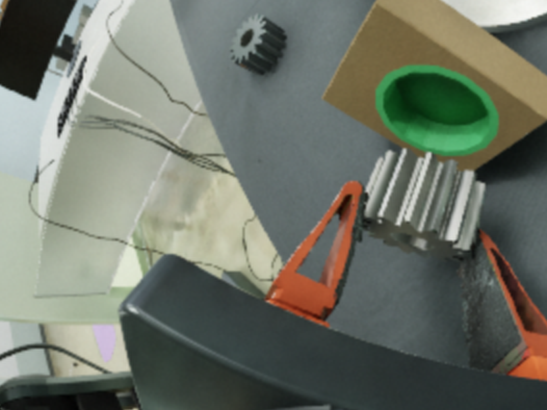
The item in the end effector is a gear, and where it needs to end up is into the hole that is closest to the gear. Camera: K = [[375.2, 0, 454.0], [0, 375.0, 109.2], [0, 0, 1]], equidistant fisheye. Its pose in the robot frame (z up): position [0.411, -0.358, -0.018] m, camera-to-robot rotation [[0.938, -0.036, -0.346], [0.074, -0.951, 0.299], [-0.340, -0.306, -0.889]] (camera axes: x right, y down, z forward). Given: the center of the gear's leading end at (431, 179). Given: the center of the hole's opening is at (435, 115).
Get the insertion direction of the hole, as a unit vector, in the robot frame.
[0.00, 0.88, -0.47]
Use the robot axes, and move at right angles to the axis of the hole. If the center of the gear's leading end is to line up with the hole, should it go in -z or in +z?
+z
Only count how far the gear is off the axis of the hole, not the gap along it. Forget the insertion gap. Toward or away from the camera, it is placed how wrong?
Too far away from the camera
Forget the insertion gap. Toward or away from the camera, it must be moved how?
Toward the camera
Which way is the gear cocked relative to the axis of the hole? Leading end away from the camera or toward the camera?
Toward
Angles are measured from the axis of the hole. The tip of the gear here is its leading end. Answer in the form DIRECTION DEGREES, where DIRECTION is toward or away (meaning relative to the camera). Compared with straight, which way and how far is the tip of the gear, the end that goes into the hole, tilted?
toward 8
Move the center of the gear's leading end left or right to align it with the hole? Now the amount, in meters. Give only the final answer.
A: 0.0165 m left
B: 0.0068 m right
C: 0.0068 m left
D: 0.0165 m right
C
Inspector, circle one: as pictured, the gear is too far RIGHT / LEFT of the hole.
Right
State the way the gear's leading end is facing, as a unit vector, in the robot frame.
[0.06, 0.93, -0.36]
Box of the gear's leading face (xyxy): [379, 147, 486, 204]
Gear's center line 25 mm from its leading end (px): (411, 240)
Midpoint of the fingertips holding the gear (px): (422, 211)
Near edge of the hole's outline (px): (447, 76)
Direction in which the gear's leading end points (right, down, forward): [0.25, -0.78, 0.58]
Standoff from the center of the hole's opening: 0.0232 m
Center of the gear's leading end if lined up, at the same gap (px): (418, 161)
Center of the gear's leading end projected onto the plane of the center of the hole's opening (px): (446, 133)
